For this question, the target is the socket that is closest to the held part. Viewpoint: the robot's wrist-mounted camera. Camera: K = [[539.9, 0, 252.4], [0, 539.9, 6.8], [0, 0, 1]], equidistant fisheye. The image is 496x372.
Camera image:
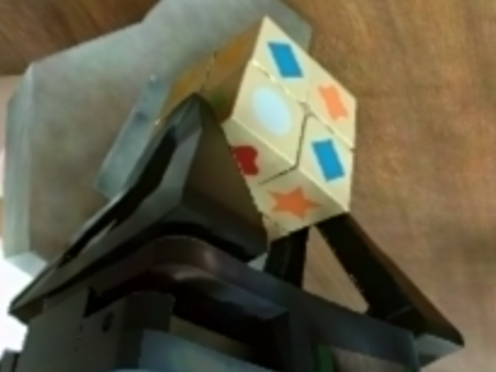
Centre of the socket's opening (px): (180, 165)
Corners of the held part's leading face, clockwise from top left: (173, 79), (262, 152), (238, 252), (129, 178)
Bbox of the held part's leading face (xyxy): [129, 79, 262, 252]
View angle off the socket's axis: 31.4 deg
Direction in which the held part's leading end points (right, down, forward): [-0.69, 0.52, 0.51]
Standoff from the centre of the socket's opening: 8.4 mm
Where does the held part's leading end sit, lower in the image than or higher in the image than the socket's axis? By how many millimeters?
Lower, 3.5 mm
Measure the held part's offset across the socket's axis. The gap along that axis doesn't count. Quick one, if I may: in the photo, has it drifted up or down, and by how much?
Down, 3.5 mm
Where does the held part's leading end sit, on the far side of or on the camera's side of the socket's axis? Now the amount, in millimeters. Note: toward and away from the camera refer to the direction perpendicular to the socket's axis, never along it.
Far side, 4.6 mm
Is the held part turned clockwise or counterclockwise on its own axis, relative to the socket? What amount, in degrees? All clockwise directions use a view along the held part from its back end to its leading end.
Clockwise, 0.6 deg
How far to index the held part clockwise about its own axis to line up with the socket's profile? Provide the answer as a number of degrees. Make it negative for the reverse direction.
-0.6
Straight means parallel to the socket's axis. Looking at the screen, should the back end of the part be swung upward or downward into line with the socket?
downward
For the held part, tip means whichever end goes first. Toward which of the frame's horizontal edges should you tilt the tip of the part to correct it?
Toward the top edge
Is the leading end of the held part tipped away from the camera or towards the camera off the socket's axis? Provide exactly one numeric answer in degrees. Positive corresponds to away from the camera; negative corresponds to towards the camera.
-12.5
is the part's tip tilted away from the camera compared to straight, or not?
no
